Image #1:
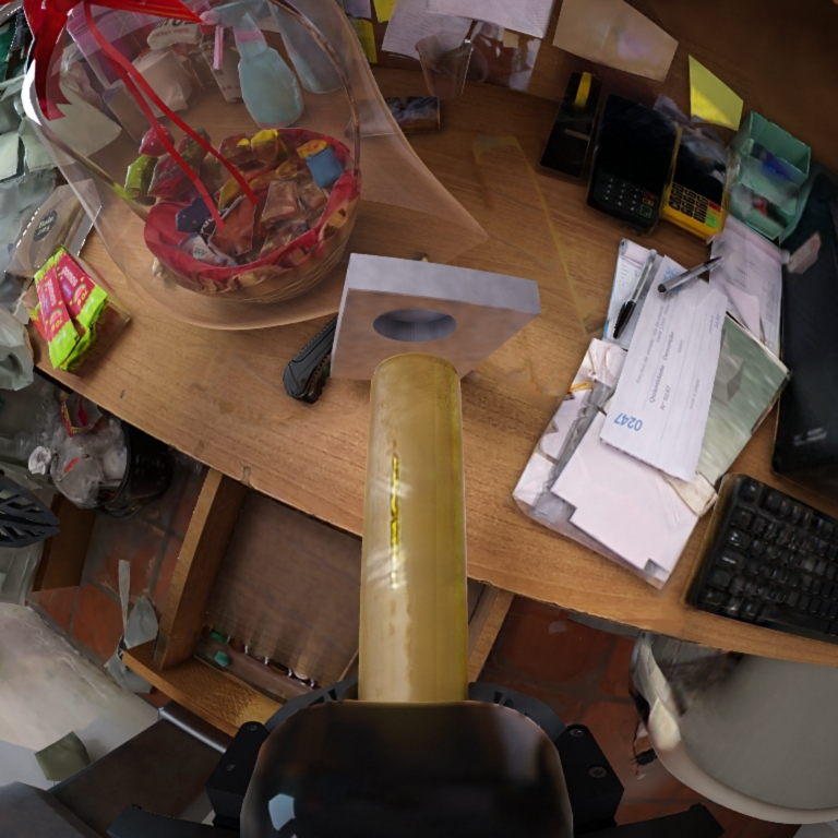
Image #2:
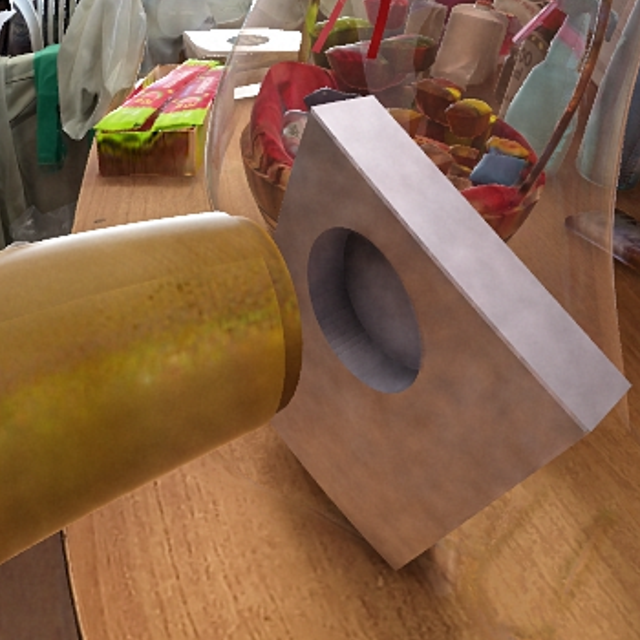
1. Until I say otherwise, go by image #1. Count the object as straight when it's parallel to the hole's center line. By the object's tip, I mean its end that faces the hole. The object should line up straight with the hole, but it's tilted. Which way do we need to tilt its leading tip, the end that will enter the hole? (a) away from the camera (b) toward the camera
b
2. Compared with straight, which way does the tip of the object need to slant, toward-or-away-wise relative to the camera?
Toward the camera
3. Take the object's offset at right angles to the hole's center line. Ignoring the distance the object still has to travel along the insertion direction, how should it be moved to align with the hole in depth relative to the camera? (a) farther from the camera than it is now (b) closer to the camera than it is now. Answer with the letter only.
a
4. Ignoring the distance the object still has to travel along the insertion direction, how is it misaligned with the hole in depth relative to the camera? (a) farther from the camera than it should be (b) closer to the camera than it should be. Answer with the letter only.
b
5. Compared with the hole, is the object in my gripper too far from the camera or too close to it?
It's too close to the camera.
